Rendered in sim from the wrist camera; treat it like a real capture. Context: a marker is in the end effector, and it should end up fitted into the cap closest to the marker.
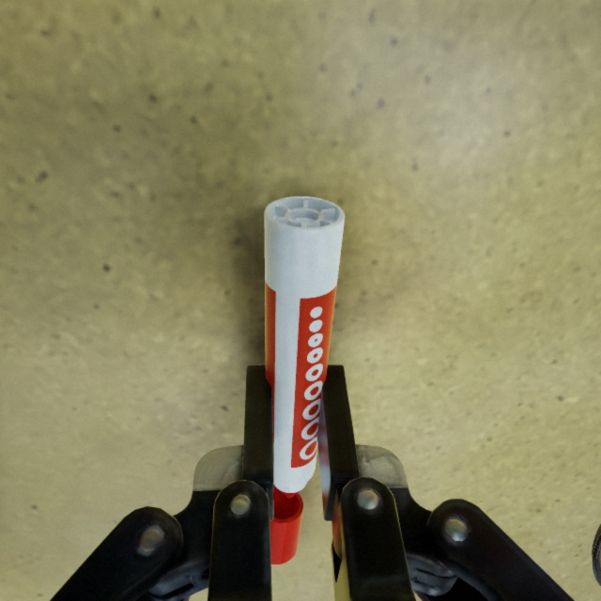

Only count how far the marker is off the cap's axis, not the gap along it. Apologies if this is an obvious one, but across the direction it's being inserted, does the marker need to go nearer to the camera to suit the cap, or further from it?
further
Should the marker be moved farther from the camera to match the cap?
Yes
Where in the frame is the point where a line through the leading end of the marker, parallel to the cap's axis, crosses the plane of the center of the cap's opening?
[286, 510]
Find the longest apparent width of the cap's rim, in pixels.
36 px
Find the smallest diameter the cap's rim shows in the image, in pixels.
31 px
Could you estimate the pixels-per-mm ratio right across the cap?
2.7
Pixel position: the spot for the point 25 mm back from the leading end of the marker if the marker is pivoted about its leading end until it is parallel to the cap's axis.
[298, 442]
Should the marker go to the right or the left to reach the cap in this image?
The left
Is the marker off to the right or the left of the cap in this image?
The right
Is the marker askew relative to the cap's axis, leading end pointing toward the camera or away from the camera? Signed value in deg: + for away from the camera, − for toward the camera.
6
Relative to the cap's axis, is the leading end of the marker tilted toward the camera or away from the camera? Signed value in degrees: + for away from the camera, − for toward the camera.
6
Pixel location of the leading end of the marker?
[289, 494]
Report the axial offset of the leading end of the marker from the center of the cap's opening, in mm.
8.6 mm
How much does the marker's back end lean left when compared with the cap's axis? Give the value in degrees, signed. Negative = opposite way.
4
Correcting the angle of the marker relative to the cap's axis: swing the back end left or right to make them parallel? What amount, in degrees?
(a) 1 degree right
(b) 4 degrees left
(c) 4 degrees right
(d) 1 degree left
c
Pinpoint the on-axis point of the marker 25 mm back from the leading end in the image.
[291, 448]
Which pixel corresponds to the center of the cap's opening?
[281, 503]
